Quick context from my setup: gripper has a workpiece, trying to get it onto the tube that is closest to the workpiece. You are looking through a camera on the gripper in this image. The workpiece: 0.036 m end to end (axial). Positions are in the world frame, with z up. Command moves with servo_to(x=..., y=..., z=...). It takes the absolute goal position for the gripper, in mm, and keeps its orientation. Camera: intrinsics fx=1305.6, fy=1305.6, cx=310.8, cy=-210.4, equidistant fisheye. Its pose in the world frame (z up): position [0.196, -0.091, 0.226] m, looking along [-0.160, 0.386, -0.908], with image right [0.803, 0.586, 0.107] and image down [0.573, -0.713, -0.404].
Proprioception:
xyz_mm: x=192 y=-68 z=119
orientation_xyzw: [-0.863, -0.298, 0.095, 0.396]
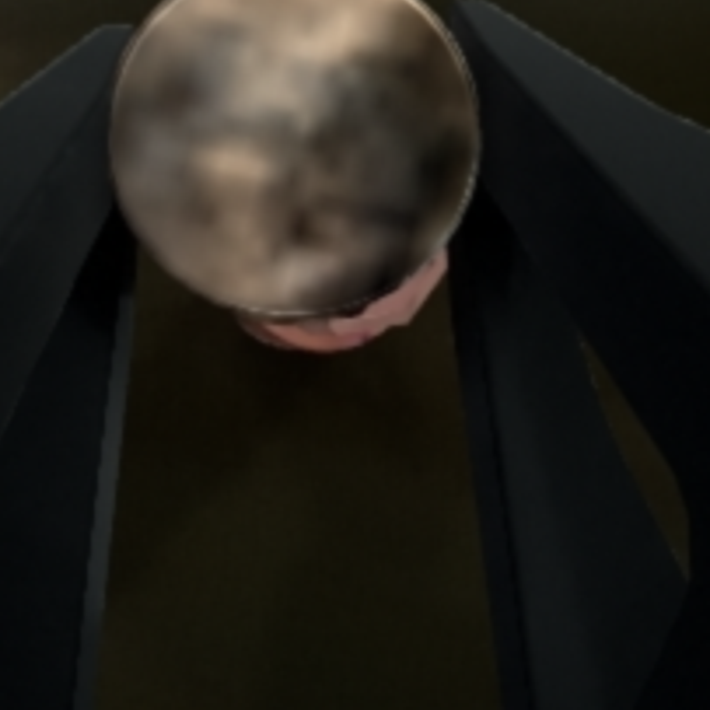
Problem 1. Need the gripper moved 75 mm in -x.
servo_to(x=117, y=-68, z=119)
